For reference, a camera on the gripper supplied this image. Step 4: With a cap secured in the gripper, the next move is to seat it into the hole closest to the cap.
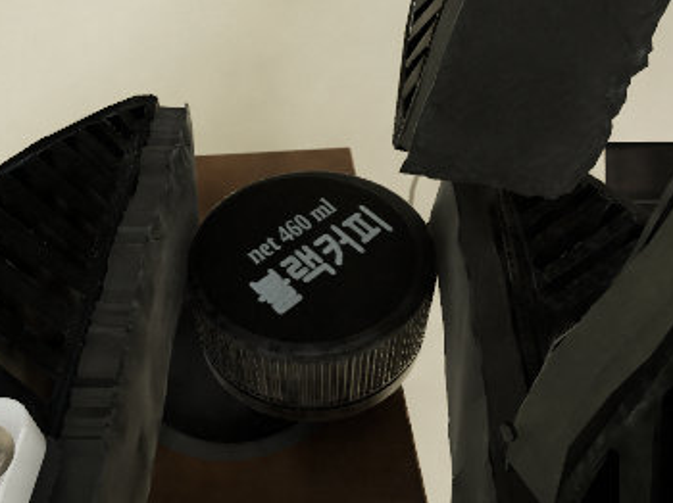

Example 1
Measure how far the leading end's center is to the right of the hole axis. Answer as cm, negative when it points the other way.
1.34
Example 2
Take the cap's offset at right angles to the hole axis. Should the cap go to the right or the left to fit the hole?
It should go to the left.
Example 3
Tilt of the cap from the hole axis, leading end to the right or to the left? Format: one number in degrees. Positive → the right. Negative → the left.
1
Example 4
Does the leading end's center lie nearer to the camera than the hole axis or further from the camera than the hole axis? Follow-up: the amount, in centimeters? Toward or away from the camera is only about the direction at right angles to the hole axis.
nearer, 0.13 cm
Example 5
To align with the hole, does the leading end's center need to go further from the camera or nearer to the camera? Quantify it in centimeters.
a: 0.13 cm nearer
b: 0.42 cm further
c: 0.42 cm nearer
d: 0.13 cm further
d
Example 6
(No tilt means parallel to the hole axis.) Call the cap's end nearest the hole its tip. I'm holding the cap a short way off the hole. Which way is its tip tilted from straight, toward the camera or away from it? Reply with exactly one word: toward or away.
toward
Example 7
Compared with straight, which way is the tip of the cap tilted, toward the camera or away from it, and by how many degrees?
Toward the camera, 4°
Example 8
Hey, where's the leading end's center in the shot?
[312, 321]
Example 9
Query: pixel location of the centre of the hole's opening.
[239, 338]
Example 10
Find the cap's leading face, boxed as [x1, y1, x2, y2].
[200, 241, 423, 422]
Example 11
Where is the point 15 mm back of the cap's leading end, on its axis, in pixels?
[313, 267]
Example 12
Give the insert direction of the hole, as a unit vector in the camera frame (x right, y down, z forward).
[-0.03, 0.62, 0.78]
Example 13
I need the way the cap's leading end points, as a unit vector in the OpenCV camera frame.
[-0.01, 0.68, 0.73]
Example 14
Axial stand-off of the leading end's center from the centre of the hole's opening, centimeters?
0.72 cm
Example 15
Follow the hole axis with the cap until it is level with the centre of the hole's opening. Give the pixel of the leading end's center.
[311, 341]
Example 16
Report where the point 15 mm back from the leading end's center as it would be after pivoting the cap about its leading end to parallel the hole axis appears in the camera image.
[315, 272]
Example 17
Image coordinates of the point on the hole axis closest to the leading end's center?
[237, 317]
